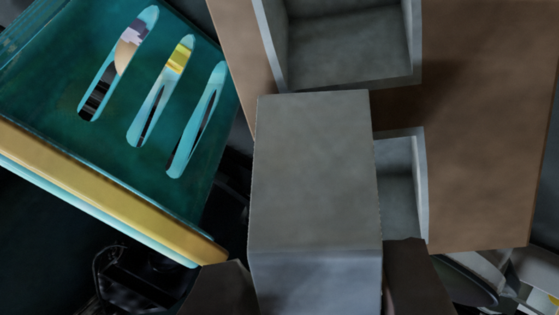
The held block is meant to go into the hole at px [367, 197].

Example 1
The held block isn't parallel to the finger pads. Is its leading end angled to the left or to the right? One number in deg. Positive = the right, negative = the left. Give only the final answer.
-2
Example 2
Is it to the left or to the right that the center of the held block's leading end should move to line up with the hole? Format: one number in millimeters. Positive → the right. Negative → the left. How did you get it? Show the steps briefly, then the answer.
Leading end at (317, 151), hole at (367, 197)
Gap along the axis ≈ 2.7 mm
Pushed straight in, it lands at (317, 142)
Its miss has a component of 46.3 px to the left
Scale that way ≈ 4.4 px/mm
Offset = 46.3 / 4.4 = 10.5 mm
Answer: 10.5
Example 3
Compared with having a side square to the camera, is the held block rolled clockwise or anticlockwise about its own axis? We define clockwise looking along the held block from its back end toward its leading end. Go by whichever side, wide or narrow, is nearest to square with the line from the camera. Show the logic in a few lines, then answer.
Across its leading end, its midline runs from (268, 154) to (367, 149)
Square to the camera, that would run from (268, 152) to (367, 151)
So it's rolled about 3° anticlockwise
Answer: Anticlockwise
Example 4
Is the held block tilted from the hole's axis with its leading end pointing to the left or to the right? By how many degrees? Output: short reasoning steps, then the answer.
Leading end at (317, 151)
30 mm back along its center line: (319, 275)
If it were straight, that would be at (320, 275)
The difference has a component of 0.9 px to the left
At about 5.44 px/mm, that's 0.9 / 5.44 = 0.2 mm
Its back end leans asin(0.2 / 30) = 0° that way
Answer: 0°
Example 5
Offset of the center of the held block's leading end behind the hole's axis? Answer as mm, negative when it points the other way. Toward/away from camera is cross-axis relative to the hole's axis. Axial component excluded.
-21.1
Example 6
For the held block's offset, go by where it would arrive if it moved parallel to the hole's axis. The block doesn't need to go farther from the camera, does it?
Yes, it does.
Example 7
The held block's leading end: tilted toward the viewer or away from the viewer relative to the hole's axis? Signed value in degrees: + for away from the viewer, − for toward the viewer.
0
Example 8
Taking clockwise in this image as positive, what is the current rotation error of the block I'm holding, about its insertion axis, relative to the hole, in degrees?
+5°
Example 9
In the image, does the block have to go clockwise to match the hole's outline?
No.
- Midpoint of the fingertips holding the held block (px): (319, 240)
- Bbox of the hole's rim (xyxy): [300, 135, 423, 247]
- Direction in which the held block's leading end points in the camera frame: [0.03, -0.76, 0.65]
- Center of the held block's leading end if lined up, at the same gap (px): (367, 206)
